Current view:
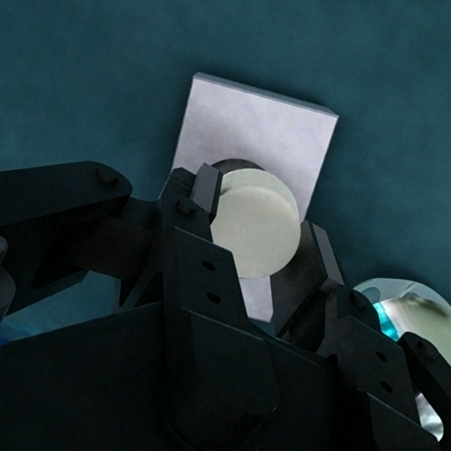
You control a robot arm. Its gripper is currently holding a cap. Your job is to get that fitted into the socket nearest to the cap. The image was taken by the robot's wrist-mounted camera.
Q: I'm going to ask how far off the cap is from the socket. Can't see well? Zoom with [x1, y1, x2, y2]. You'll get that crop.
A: [180, 70, 400, 290]
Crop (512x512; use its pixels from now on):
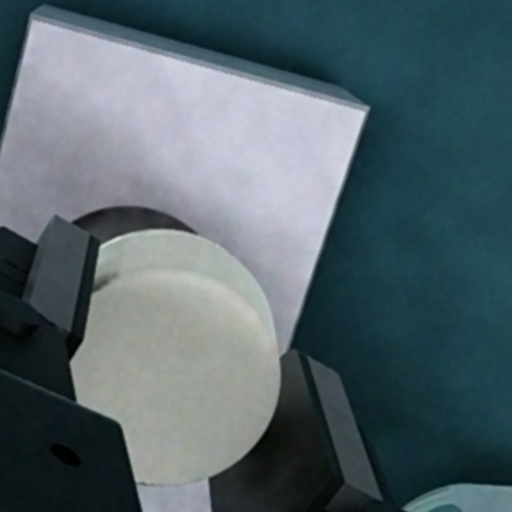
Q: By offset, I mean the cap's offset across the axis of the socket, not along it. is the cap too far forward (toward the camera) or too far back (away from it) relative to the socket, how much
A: too far forward, 5 mm
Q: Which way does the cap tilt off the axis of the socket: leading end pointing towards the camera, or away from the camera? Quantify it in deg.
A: towards, 3°
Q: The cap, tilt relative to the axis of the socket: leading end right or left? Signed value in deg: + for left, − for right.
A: 0
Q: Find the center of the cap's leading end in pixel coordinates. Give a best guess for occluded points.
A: (159, 331)
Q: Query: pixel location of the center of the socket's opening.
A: (126, 303)
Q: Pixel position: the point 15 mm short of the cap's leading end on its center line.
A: (161, 372)
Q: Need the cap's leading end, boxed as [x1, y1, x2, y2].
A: [52, 228, 266, 428]
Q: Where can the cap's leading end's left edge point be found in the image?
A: (52, 334)
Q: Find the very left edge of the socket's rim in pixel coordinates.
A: (27, 306)
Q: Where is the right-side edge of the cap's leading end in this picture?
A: (267, 328)
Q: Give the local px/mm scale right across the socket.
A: 6.0
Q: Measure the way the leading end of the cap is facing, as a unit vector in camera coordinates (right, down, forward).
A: [0.03, -0.38, 0.93]
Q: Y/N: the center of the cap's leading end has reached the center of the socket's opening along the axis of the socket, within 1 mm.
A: no
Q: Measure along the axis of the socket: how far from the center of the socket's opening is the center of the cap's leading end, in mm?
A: 33 mm
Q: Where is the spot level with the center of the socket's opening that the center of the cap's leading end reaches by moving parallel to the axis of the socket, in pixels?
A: (154, 271)
